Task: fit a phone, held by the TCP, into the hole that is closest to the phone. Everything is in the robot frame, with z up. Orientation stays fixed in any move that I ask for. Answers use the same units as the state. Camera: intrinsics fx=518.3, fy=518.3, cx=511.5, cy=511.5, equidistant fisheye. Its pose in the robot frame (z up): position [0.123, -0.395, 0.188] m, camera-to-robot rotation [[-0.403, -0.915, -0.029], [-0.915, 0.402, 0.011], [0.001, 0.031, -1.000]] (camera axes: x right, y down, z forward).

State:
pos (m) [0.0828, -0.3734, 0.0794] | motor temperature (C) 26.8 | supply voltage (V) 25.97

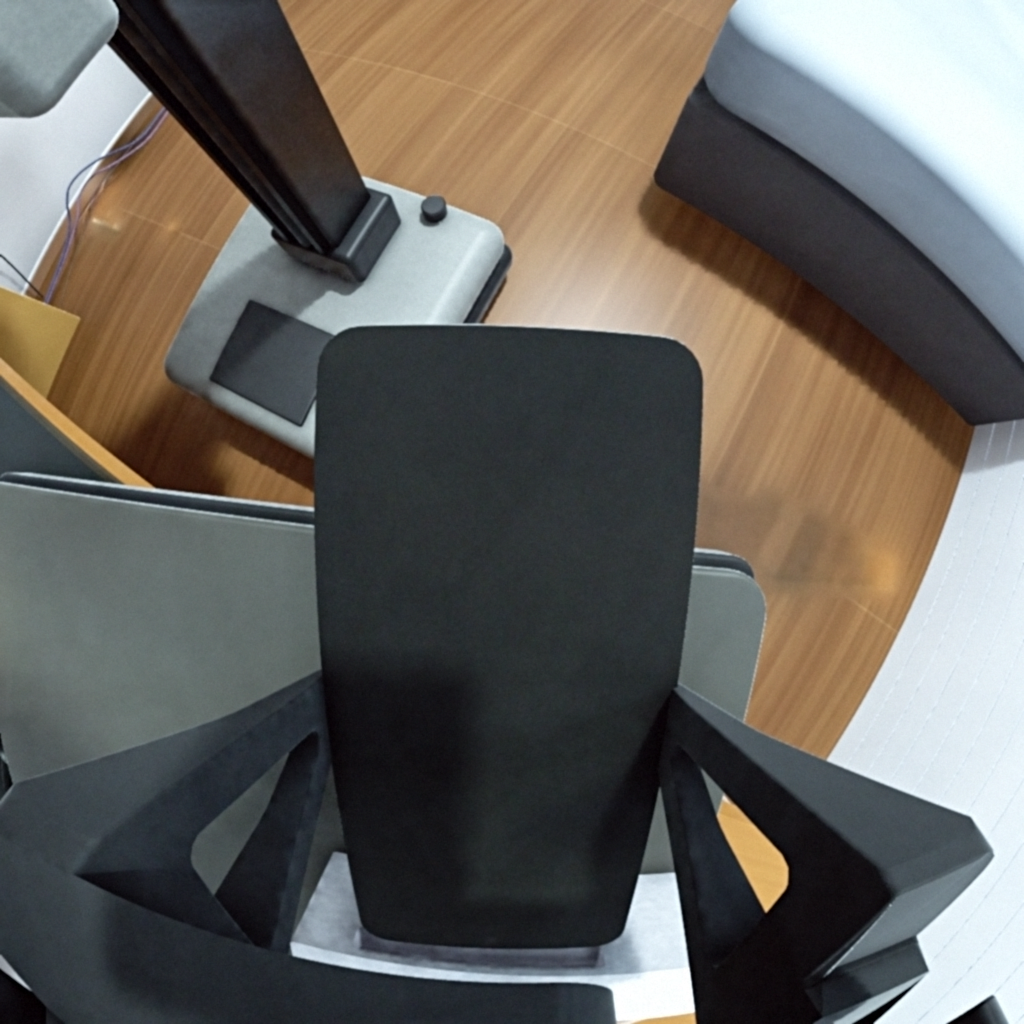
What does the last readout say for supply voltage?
25.97 V
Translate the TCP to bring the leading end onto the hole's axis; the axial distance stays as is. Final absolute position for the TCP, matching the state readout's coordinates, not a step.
[0.0843, -0.3706, 0.0797]
